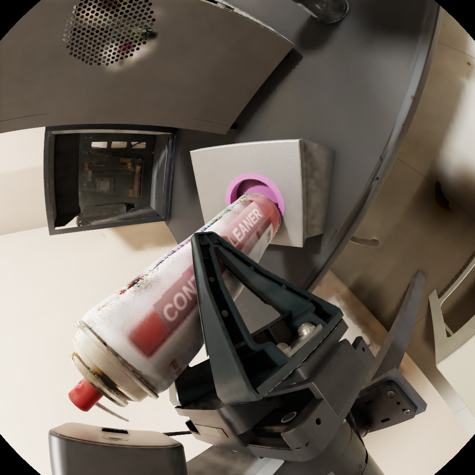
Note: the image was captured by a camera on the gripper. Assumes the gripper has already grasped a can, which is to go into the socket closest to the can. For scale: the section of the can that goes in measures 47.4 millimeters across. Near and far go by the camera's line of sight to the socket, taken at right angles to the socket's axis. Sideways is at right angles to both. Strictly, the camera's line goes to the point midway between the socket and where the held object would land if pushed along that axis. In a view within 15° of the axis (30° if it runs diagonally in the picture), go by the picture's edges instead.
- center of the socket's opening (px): (253, 204)
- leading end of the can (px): (256, 216)
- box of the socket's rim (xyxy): [230, 178, 278, 228]
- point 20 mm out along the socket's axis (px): (244, 212)
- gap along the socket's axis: 3 mm
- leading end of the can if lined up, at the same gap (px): (251, 206)
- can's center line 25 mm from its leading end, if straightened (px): (245, 228)
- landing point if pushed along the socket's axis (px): (258, 215)
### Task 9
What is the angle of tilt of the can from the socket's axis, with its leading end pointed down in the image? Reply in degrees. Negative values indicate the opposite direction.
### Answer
0.1
